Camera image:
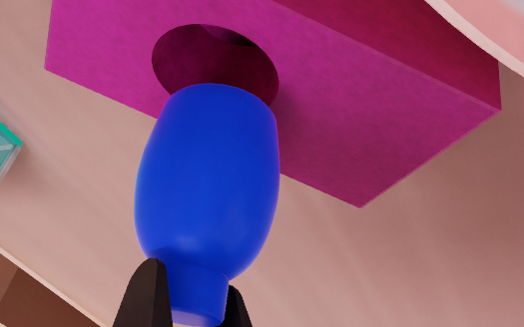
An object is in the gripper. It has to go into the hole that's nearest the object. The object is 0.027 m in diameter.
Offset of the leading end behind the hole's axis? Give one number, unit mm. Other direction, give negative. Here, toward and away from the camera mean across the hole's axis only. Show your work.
Leading end at (220, 114), hole at (213, 75)
Gap along the axis ≈ 7.8 mm
Pushed straight in, it lands at (229, 87)
Its miss has a component of 6.0 px away from the viewer
Scale that way ≈ 3.09 px/mm
Offset = 6.0 / 3.09 = 1.9 mm
Answer: 1.9
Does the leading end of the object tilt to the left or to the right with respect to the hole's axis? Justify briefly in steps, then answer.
Leading end at (220, 114)
30 mm back along its center line: (195, 254)
If it were straight, that would be at (175, 244)
The difference has a component of 22.2 px to the right
At about 5.72 px/mm, that's 22.2 / 5.72 = 3.9 mm
Its tail end leans asin(3.9 / 30) = 7° that way, so its leading end points to the left
Answer: Left
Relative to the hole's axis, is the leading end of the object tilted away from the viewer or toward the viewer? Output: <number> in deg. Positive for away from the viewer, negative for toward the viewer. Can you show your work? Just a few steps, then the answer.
If it were straight, the object would be seen about 52° from end-on
It's seen about 57° from end-on
Its tail end leans 57 - 52 = 5° away from the viewer, so its leading end points toward the viewer
Answer: -5
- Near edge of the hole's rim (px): (229, 29)
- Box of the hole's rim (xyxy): [151, 24, 278, 118]
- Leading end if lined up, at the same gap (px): (203, 102)
